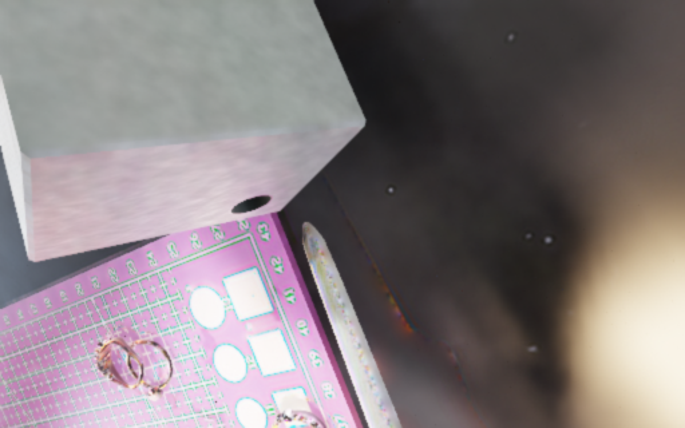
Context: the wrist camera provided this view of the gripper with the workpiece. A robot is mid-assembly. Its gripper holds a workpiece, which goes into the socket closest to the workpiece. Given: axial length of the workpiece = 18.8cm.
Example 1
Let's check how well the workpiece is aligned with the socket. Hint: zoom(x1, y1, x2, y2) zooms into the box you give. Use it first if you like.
zoom(170, 80, 430, 340)
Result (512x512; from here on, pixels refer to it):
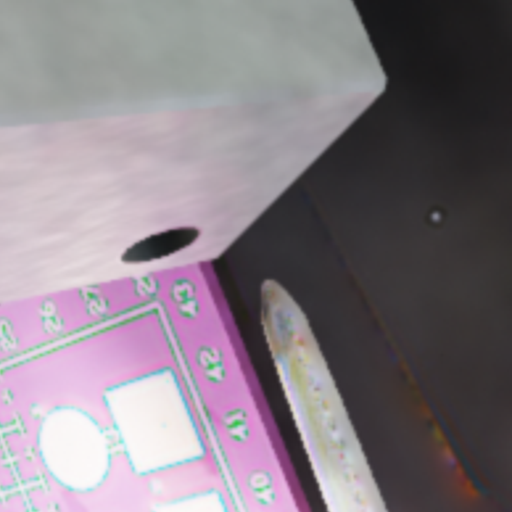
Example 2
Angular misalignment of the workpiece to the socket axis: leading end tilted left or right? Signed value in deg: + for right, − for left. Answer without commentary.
1.2
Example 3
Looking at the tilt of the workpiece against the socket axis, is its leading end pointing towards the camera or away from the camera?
away
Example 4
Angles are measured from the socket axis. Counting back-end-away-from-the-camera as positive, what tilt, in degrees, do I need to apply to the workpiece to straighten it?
10.7 degrees
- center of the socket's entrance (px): [160, 245]
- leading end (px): [268, 280]
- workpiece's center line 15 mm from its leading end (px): [326, 437]
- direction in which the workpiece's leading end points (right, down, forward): [-0.35, -0.85, 0.39]
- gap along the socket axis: 7 mm
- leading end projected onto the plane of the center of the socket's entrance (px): [241, 213]
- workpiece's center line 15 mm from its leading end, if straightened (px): [330, 440]
